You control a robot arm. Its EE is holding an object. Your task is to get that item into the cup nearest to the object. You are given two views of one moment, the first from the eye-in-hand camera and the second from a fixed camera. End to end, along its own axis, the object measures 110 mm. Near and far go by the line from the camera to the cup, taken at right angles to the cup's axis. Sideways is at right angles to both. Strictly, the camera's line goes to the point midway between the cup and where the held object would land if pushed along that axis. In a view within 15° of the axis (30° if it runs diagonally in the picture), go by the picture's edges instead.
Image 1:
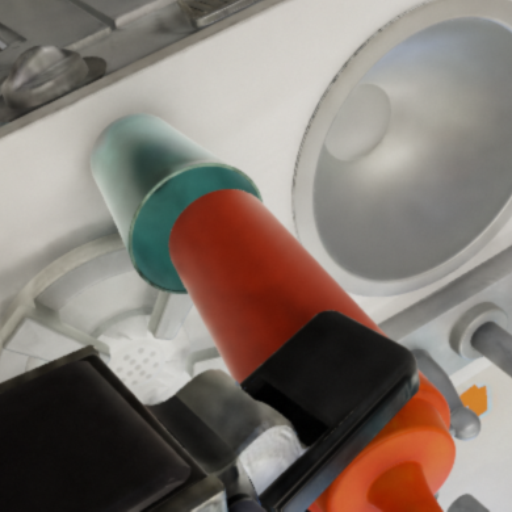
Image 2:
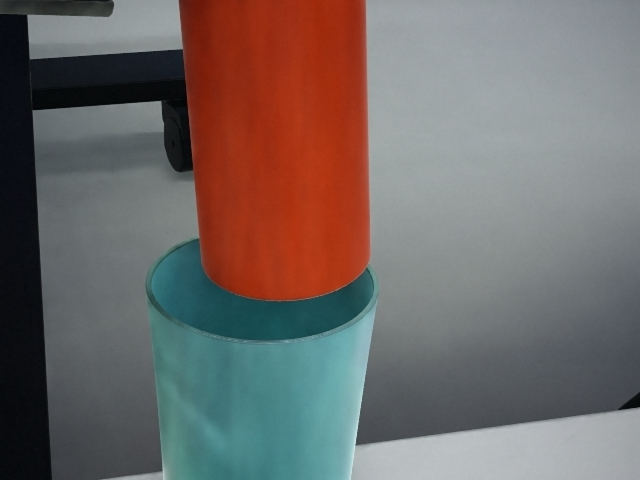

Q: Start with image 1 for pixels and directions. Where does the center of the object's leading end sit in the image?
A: (219, 236)
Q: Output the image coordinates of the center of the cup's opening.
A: (199, 231)
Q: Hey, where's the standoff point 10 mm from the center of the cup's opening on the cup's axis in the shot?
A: (211, 246)
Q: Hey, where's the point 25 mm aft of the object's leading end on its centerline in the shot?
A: (251, 280)
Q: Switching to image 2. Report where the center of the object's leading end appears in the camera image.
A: (286, 259)
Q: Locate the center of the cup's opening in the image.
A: (262, 281)
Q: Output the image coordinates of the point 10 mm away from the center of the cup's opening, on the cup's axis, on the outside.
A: (263, 238)
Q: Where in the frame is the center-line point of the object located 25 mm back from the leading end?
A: (280, 147)
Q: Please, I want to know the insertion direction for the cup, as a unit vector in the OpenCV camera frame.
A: [-0.04, 0.88, 0.48]
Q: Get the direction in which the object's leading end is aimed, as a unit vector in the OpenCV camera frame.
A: [0.04, 0.87, 0.49]
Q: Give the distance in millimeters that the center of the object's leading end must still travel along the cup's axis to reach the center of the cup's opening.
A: 5.4 mm
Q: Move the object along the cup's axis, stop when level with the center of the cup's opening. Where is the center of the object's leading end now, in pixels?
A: (285, 282)
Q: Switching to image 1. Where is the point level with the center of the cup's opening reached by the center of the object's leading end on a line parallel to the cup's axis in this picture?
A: (212, 228)
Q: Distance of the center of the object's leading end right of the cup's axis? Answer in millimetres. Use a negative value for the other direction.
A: 3.9
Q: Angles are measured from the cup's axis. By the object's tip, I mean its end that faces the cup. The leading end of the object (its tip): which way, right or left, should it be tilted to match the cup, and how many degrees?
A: Left, 4°
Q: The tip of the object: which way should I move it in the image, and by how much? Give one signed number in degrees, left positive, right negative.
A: 4°
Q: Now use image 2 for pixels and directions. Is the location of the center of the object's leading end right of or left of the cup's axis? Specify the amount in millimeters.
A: 4.6 mm right
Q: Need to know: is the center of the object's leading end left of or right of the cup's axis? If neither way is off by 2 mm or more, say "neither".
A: Right
